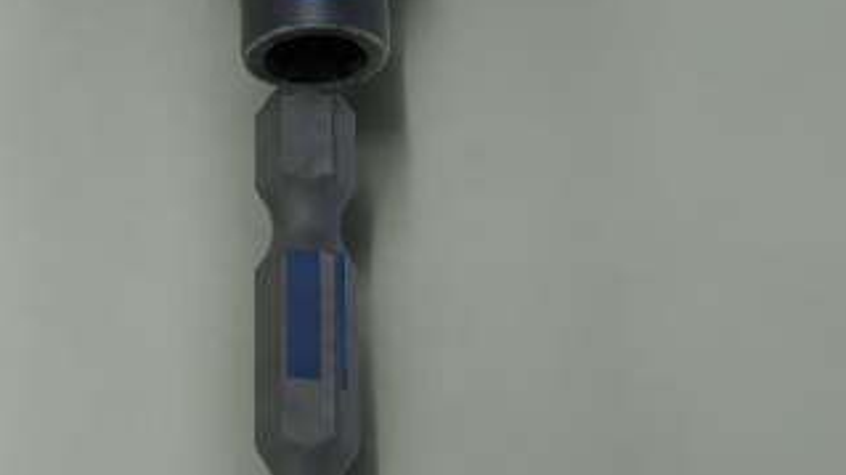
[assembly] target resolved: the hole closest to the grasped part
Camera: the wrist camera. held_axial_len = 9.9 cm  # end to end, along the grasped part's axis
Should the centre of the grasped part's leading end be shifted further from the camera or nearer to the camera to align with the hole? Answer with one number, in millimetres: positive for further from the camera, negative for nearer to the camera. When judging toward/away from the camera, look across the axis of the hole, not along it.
-3.0
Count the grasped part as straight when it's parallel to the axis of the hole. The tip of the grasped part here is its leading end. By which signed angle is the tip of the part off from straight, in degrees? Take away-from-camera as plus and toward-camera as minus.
+2°
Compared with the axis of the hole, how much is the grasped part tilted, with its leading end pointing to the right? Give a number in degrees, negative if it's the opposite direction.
1
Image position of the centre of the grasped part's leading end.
(304, 101)
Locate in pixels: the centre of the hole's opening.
(315, 59)
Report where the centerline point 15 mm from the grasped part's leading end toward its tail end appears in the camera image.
(306, 301)
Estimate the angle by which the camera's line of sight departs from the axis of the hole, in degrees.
64
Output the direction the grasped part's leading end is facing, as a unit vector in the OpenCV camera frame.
[0.00, -0.97, 0.25]
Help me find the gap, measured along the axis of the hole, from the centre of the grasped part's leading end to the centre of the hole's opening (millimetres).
1.7
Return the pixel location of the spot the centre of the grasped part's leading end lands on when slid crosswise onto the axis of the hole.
(316, 82)
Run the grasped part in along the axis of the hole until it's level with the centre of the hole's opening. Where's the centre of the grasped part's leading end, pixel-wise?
(304, 79)
